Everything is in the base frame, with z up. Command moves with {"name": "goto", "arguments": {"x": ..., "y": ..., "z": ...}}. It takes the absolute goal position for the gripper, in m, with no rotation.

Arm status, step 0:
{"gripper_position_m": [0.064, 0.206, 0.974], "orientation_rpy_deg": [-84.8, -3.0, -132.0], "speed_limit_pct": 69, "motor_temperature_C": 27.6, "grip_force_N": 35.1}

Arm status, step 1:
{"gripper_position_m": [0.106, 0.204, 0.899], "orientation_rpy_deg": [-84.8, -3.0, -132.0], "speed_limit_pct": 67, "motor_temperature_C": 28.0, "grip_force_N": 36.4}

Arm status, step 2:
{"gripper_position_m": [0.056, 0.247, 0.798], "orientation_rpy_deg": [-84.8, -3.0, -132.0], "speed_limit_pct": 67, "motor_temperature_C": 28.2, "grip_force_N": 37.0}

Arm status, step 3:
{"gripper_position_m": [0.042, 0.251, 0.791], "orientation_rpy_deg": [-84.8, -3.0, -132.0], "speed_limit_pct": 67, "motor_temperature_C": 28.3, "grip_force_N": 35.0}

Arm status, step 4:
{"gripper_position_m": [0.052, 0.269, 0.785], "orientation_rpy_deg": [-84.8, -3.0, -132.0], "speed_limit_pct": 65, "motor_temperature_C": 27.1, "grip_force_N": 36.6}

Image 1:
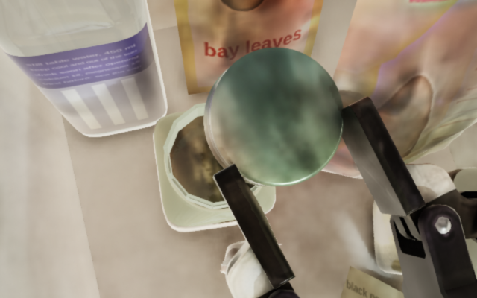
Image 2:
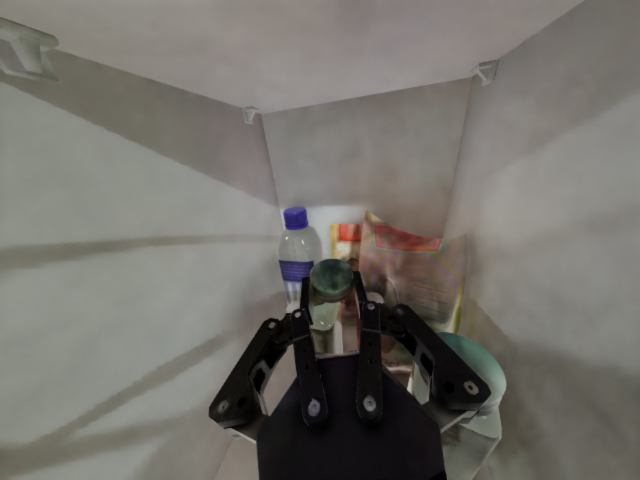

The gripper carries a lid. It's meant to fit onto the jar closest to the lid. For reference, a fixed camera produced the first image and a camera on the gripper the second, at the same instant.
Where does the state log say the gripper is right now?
[0.052, 0.269, 0.785]
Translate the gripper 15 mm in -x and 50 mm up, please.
{"name": "goto", "arguments": {"x": 0.037, "y": 0.269, "z": 0.835}}
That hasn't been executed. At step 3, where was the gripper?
[0.042, 0.251, 0.791]
